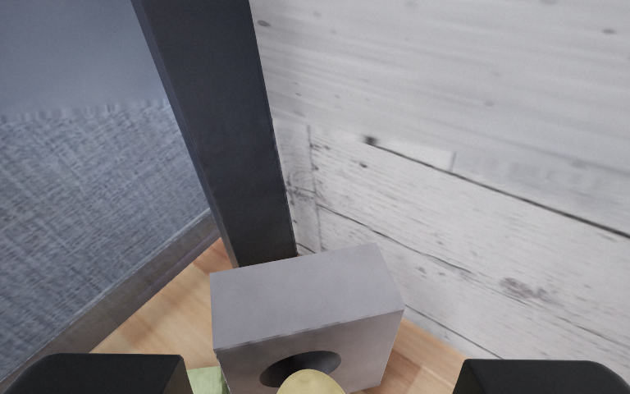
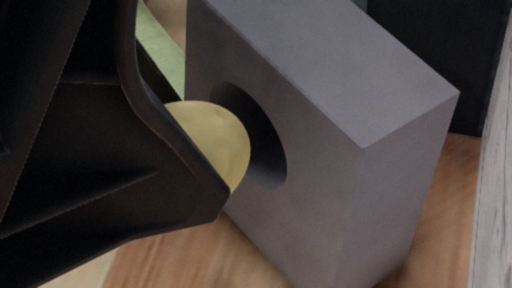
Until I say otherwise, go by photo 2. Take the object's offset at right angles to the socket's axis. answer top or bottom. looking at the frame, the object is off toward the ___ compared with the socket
top

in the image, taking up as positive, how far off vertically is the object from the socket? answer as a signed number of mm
+2.5 mm

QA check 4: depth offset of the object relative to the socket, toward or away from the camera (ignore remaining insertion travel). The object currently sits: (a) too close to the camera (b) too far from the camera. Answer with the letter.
a

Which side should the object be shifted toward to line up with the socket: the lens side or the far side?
the far side

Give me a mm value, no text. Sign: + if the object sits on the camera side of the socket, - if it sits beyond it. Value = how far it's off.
3.1

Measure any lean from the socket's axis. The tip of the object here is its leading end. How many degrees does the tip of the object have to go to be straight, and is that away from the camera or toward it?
3°, toward the camera

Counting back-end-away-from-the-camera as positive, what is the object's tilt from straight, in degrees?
-3 degrees
